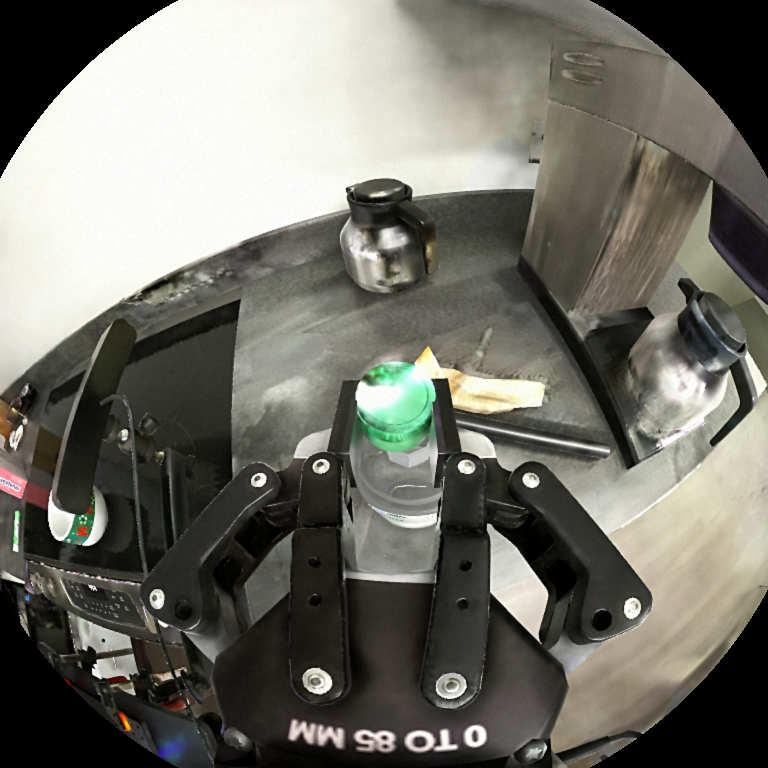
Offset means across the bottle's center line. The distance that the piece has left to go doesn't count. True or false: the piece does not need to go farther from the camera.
True
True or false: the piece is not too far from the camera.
False
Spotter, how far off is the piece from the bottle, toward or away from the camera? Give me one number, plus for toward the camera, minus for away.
-3.4 mm
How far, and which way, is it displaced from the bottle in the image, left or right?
4.2 mm left
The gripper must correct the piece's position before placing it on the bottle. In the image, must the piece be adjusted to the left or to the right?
To the right
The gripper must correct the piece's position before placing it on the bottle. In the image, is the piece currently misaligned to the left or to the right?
To the left
